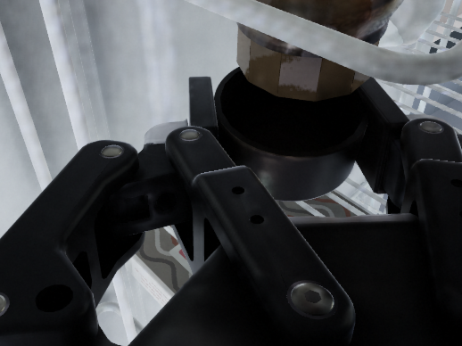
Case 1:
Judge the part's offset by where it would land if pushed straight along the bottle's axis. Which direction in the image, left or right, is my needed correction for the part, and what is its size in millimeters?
Right, 2.1 mm
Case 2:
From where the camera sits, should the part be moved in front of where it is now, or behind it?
behind
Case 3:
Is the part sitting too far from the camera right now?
No
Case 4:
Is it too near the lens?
Yes
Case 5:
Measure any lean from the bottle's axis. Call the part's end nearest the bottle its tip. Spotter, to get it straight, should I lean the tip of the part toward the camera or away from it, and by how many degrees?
Away from the camera, 2°
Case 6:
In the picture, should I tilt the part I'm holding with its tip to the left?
Yes
